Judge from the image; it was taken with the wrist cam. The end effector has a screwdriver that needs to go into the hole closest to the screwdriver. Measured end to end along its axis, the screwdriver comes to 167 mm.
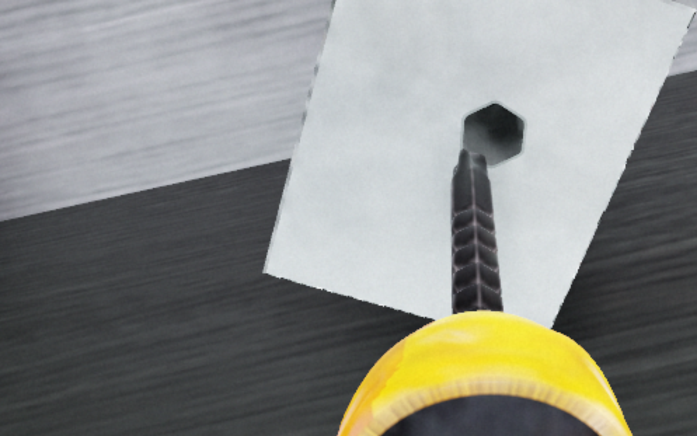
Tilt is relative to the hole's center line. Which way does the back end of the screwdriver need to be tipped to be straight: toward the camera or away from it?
The back end needs to be tipped away from the camera.

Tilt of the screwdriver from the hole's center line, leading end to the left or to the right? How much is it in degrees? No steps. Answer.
Left, 1 deg

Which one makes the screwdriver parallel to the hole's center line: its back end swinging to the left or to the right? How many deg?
Left, 1 deg

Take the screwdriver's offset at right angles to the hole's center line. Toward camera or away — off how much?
7 mm toward the camera.

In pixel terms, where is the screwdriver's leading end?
(468, 154)

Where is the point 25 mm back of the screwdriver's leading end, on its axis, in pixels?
(472, 223)

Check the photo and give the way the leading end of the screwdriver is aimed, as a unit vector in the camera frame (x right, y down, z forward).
[-0.03, -0.52, 0.86]

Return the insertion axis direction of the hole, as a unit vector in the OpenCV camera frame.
[-0.02, -0.56, 0.83]

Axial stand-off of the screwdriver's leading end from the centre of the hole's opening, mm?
23 mm

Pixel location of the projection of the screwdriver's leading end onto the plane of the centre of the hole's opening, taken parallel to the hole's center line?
(467, 99)

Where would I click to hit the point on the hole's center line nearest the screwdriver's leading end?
(497, 193)
